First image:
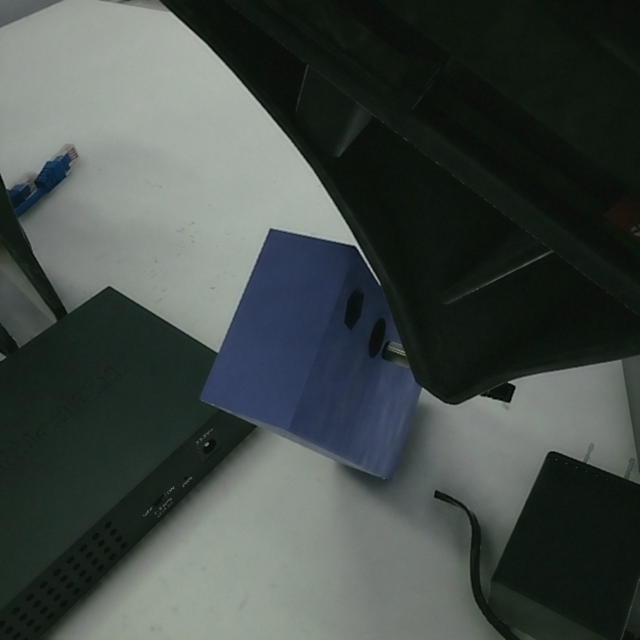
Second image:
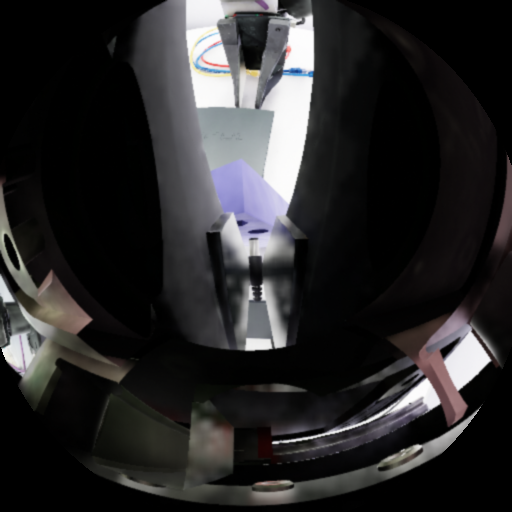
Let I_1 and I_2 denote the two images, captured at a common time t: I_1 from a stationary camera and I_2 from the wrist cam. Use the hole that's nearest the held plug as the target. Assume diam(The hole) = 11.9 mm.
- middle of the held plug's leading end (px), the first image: [384, 349]
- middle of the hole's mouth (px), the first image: [377, 337]
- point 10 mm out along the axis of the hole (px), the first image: [410, 346]
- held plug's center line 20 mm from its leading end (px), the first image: [454, 373]
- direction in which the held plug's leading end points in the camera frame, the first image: [-0.89, -0.31, 0.34]
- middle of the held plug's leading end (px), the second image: [253, 238]
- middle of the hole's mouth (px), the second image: [258, 231]
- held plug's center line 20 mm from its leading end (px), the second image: [255, 273]
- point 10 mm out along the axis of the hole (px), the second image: [259, 249]
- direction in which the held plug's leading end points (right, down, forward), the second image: [-0.06, -1.00, -0.02]
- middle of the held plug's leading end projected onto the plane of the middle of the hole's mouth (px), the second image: [253, 232]
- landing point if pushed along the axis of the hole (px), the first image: [373, 346]

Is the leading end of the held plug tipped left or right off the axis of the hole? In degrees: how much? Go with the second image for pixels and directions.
1 deg right

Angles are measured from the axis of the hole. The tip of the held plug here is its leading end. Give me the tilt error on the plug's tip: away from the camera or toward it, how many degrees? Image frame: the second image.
Toward the camera, 6°

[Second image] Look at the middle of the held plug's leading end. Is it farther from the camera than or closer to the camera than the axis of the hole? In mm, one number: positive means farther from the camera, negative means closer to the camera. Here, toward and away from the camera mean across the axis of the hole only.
1

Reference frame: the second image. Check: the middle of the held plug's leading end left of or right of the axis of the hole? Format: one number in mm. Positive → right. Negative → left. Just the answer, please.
-3

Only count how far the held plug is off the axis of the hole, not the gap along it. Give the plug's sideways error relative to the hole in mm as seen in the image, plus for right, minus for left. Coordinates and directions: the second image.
-3 mm
